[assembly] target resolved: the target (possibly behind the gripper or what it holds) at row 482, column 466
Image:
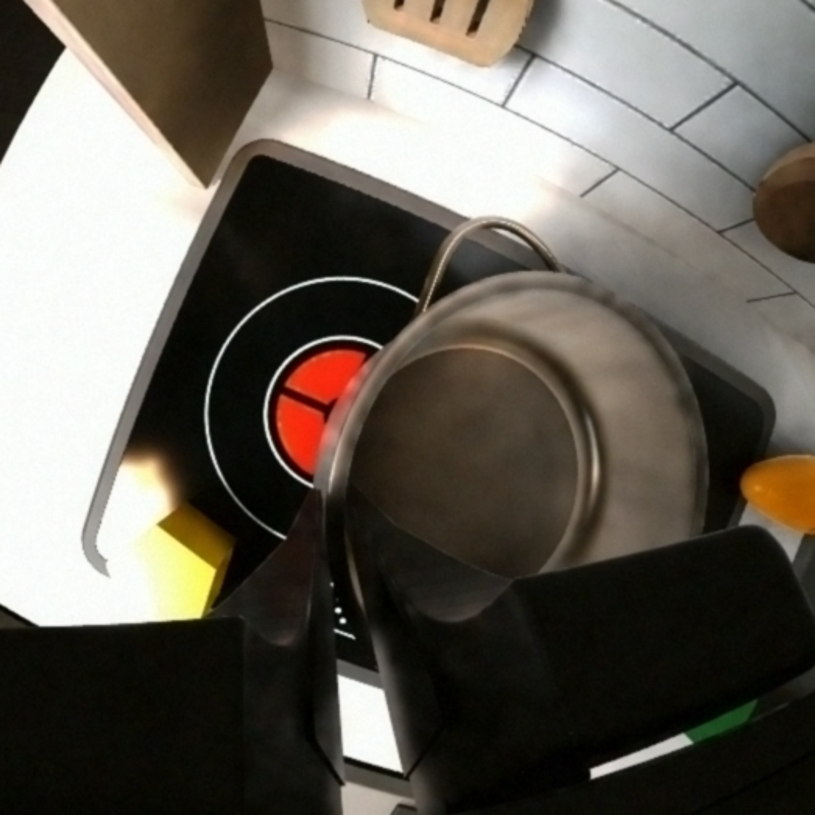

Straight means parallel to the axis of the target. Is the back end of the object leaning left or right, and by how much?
Right, 13.4°
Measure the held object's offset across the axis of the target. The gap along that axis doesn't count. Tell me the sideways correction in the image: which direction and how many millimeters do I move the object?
Right, 6 mm
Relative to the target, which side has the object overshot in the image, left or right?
Left
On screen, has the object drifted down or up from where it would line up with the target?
Up
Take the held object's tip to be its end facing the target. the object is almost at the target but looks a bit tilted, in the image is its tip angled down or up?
its tip is angled down.
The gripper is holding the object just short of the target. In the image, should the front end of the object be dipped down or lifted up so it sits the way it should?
up
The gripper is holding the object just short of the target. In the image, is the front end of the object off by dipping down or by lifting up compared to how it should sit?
down
